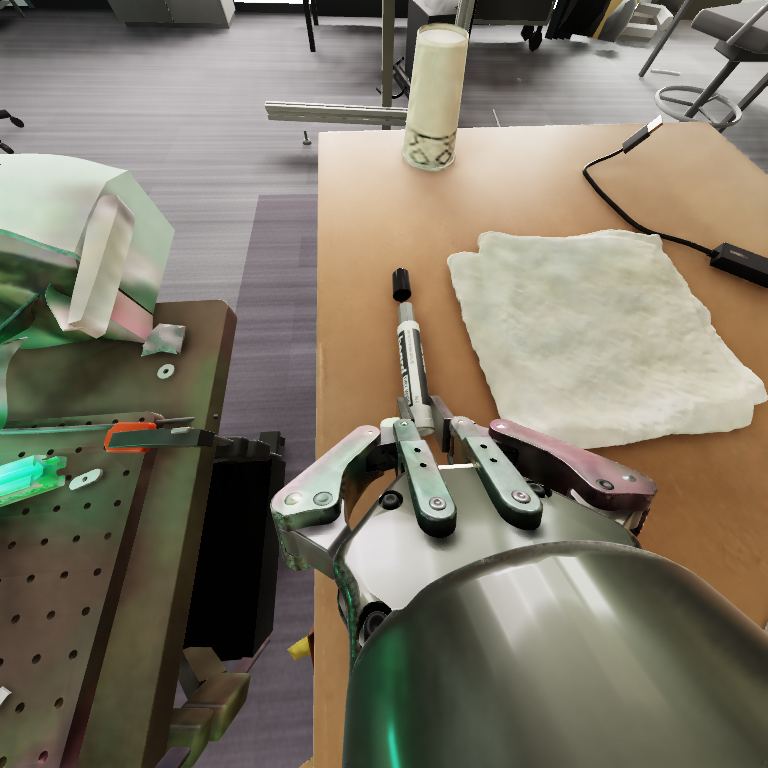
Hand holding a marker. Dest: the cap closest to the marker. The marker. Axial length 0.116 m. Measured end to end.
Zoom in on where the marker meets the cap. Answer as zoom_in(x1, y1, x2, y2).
zoom_in(360, 250, 460, 350)
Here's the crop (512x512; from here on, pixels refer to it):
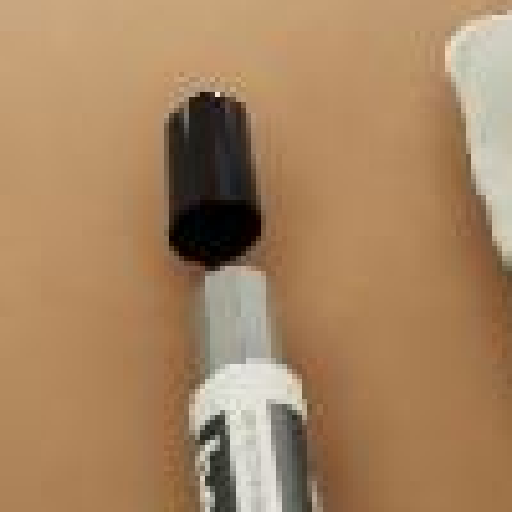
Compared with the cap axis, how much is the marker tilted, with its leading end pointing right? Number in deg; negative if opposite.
-2
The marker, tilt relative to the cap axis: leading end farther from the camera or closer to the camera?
Farther
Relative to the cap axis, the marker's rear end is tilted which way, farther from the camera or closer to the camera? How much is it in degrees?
8° closer
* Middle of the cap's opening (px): (215, 231)
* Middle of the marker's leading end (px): (232, 295)
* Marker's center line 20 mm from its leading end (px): (243, 379)
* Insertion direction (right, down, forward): [-0.04, -0.92, 0.38]
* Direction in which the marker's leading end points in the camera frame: [-0.05, -0.86, 0.50]
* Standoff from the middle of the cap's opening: 14.3 mm
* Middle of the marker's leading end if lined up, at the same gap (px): (221, 296)
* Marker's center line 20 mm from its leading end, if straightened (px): (241, 390)
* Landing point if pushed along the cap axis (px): (227, 230)
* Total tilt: 8°
